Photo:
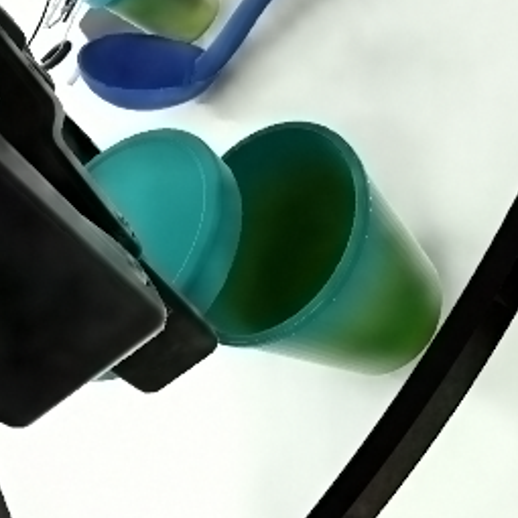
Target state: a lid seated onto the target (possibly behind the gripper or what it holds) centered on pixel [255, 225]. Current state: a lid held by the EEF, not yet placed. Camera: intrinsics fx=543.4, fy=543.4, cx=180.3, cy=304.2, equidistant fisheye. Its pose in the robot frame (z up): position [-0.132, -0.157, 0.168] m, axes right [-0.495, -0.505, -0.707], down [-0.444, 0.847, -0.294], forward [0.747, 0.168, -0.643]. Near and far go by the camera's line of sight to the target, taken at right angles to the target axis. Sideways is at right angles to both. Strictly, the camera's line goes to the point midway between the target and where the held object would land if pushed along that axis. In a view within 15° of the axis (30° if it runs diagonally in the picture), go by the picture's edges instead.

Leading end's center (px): (127, 255)
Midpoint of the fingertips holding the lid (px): (149, 278)
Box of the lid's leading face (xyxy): [39, 147, 242, 381]
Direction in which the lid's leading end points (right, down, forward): [0.58, 0.40, 0.71]
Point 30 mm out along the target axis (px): (176, 176)
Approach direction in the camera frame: [0.71, 0.29, 0.64]
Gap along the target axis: 20 mm
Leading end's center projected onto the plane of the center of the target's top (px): (180, 279)

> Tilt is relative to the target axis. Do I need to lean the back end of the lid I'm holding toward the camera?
No.

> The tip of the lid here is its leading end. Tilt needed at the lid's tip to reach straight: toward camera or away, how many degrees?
Toward, 4°

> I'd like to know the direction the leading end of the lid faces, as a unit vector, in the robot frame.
[0.06, 0.16, -0.98]

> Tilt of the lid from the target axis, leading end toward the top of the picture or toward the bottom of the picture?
Down

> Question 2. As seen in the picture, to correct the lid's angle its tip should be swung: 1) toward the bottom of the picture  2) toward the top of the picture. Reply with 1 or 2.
2

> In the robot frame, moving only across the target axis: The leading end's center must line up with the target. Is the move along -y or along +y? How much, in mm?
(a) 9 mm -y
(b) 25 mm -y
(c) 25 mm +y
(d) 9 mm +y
b

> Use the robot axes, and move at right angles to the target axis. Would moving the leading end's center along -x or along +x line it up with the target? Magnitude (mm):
-x, 16 mm

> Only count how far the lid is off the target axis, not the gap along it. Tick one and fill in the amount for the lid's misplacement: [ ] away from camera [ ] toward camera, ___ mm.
Away from camera, 17 mm

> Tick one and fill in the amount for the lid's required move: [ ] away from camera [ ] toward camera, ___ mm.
Toward camera, 17 mm

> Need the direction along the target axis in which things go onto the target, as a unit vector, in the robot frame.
[0.00, 0.00, -1.00]

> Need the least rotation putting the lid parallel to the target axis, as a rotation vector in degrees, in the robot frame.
[-9, 3, 0]
